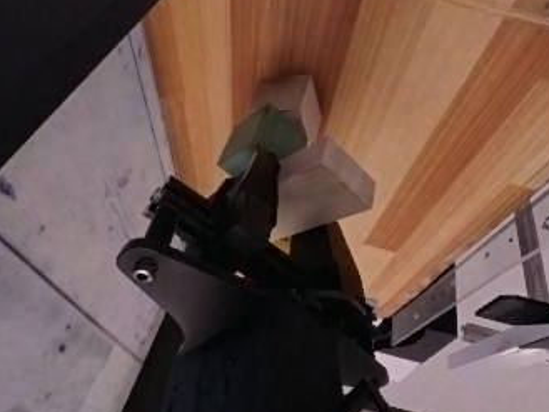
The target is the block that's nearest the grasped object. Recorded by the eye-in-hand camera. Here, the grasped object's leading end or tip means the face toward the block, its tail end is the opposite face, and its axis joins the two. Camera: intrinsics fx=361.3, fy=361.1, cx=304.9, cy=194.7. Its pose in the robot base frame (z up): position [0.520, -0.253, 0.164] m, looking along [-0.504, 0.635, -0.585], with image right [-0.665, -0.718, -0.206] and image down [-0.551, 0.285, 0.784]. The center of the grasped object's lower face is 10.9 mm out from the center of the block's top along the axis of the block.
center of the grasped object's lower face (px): (276, 194)
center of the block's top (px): (255, 172)
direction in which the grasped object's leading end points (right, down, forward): [0.22, -0.78, 0.59]
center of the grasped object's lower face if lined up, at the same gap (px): (249, 190)

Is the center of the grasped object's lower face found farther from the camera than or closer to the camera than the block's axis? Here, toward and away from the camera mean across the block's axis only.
closer

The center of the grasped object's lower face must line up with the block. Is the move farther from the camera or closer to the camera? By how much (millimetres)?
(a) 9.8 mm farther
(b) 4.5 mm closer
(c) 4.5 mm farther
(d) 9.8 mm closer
c

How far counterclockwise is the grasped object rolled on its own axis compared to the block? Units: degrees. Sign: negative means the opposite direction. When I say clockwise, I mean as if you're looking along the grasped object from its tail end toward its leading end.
1

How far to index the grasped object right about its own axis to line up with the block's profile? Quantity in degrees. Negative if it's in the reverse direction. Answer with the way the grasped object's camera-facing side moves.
1

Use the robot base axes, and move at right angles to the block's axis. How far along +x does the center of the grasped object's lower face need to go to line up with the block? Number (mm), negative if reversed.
8.5

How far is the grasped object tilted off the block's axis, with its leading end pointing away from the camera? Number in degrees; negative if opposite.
0

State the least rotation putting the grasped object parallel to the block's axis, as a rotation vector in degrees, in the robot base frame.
[0, -1, 0]

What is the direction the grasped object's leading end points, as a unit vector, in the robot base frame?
[-0.02, 0.00, -1.00]

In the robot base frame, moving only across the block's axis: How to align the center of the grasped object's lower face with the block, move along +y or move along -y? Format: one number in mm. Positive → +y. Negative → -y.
10.2
